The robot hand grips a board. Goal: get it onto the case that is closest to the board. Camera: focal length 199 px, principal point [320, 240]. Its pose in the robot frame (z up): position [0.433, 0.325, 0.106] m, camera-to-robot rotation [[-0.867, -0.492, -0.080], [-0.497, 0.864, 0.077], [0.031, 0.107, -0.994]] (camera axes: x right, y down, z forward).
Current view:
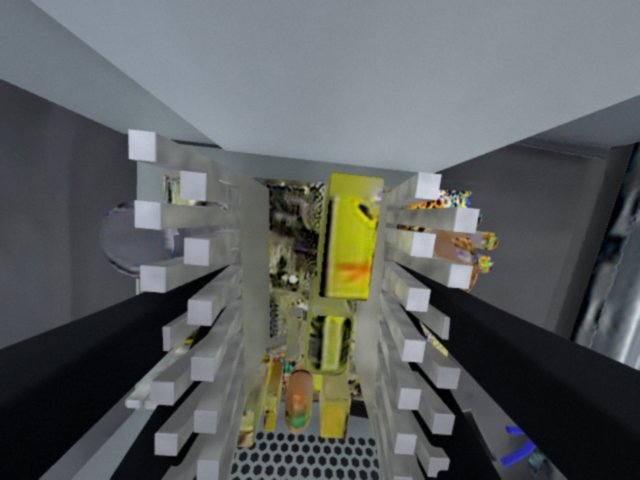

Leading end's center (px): [314, 298]
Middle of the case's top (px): [277, 297]
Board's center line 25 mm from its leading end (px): [313, 327]
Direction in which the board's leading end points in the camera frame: [-0.02, -0.12, 0.99]
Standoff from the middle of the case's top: 5 mm
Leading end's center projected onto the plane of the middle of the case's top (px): [314, 294]
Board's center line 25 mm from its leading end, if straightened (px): [314, 326]
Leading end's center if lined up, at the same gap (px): [275, 301]
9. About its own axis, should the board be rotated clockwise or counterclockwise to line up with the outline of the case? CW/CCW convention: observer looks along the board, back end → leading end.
Clockwise
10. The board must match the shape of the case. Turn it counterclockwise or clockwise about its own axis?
Clockwise
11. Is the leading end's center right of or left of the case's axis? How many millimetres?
18 mm right
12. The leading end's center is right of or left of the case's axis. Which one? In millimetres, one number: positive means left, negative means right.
-18
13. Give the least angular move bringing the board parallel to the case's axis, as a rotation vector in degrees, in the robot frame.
[1, 0, 0]
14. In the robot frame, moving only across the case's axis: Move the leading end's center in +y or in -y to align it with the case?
+y
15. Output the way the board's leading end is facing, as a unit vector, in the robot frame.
[0.00, -0.02, -1.00]
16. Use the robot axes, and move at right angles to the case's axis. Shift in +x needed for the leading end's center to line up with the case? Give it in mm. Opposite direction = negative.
16
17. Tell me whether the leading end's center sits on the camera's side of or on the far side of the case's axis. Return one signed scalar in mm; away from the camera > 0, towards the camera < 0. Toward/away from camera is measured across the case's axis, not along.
-5
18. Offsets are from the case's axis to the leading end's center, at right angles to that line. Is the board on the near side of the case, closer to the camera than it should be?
Yes
